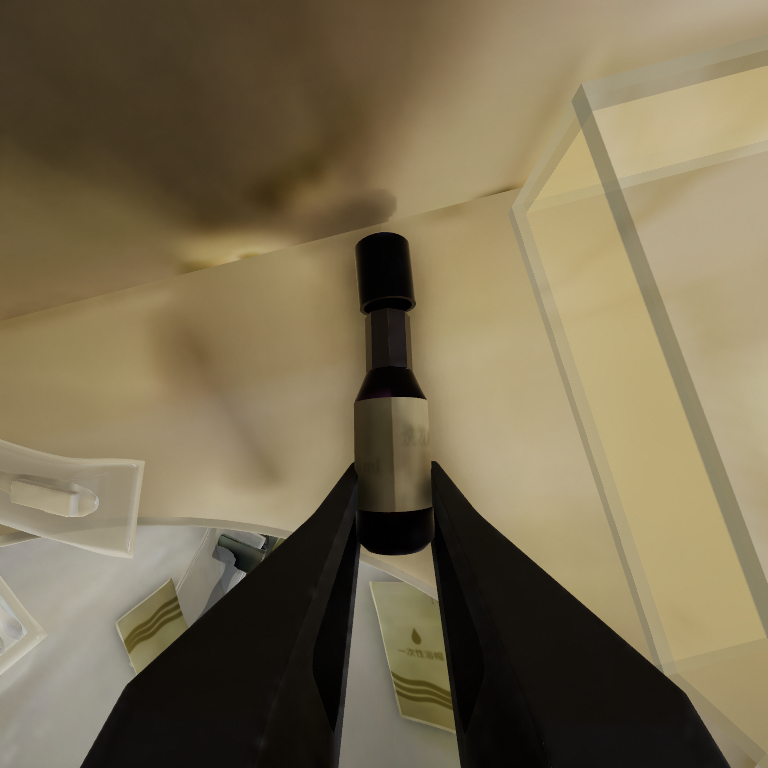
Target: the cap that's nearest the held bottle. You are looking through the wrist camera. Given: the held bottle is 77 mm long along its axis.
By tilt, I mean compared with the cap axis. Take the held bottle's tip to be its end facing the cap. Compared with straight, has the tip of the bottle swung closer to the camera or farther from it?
farther

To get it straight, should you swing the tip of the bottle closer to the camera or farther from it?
closer

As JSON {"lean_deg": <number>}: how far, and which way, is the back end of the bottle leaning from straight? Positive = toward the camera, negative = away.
{"lean_deg": 6}

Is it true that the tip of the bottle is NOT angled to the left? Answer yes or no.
yes

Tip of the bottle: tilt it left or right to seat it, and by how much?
Left by 4°
